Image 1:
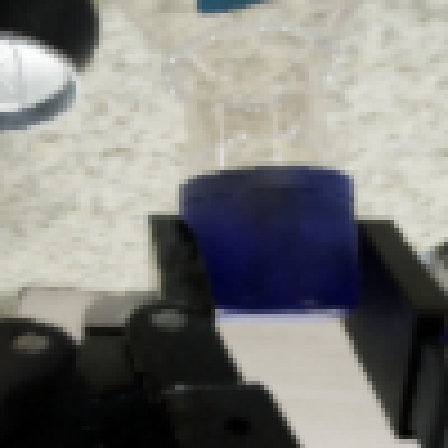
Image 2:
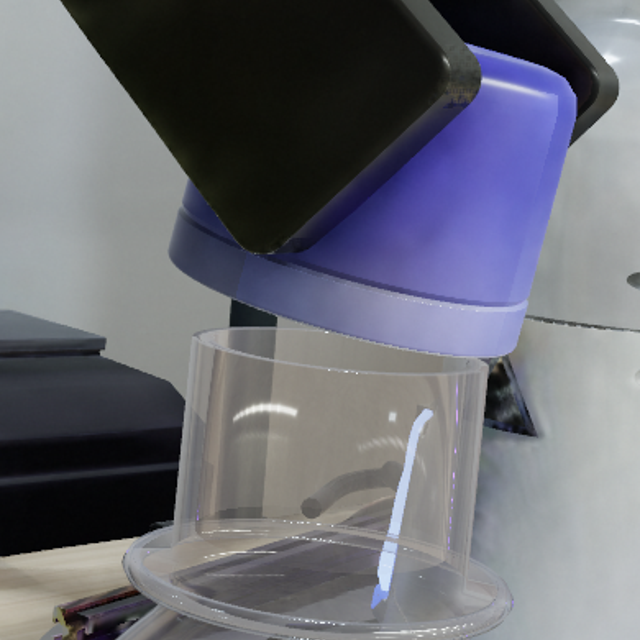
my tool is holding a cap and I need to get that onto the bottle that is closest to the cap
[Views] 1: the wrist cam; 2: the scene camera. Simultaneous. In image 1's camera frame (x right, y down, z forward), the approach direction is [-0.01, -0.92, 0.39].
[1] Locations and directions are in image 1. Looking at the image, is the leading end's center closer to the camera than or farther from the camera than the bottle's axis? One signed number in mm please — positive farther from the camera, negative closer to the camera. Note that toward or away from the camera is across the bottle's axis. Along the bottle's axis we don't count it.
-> -1
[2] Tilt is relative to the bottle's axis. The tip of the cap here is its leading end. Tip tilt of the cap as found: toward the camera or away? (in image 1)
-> As found, the tip is tilted 10° toward the camera.
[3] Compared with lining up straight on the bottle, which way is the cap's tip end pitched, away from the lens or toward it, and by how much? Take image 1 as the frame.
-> Toward the lens, 10°
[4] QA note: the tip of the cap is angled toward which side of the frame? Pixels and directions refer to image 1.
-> Right
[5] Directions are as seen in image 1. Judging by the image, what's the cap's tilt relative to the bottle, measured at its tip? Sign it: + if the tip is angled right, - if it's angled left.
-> 2°
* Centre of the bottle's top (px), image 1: (258, 164)
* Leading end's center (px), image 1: (264, 184)
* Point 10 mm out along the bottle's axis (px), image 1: (263, 216)
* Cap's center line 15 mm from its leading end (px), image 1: (268, 269)
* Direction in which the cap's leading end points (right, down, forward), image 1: [-0.01, -0.98, 0.22]
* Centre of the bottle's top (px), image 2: (340, 350)
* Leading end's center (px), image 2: (340, 298)
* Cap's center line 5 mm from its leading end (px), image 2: (355, 242)
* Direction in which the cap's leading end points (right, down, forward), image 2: [-0.26, 0.96, 0.09]
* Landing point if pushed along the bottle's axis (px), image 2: (335, 348)
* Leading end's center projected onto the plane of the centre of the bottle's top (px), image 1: (262, 162)
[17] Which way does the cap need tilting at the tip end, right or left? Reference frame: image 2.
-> Right
